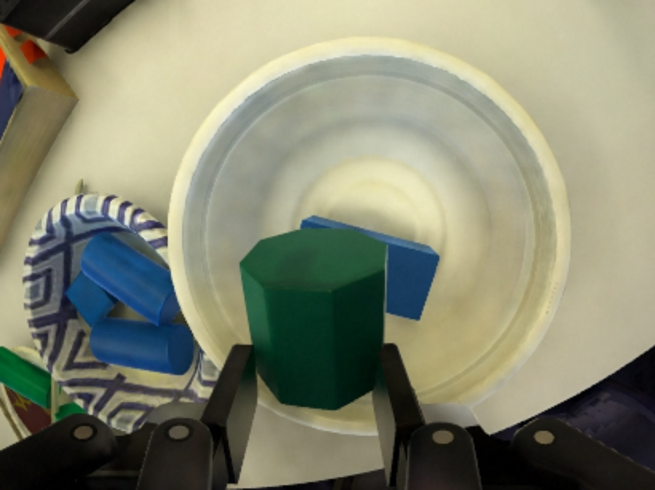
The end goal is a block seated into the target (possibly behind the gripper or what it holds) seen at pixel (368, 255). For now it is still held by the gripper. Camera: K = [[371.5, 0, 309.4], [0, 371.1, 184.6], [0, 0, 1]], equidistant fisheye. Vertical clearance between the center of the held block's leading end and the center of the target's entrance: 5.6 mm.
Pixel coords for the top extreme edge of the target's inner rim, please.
[367, 54]

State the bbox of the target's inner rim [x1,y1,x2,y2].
[183, 56, 555, 421]

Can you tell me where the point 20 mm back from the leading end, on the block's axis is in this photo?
[318, 315]

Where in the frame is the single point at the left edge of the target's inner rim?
[183, 246]

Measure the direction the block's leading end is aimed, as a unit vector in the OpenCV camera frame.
[0.23, -0.25, 0.94]

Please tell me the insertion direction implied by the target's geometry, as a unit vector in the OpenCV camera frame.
[0.17, -0.01, 0.98]

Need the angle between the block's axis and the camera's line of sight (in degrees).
31°

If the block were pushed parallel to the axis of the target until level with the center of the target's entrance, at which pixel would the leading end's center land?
[332, 278]

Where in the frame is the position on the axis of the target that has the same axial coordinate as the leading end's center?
[368, 258]

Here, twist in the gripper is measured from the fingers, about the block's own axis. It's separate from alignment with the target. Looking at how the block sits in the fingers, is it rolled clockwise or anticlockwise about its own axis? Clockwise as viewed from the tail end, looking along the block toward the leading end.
anticlockwise

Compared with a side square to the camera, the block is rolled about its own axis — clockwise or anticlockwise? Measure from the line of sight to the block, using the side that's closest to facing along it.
anticlockwise

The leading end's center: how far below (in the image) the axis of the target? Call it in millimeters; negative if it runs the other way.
9

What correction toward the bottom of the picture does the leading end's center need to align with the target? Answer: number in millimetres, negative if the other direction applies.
-9

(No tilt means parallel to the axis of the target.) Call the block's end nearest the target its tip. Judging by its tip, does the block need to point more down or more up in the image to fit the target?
down

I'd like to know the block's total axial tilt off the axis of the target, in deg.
14°
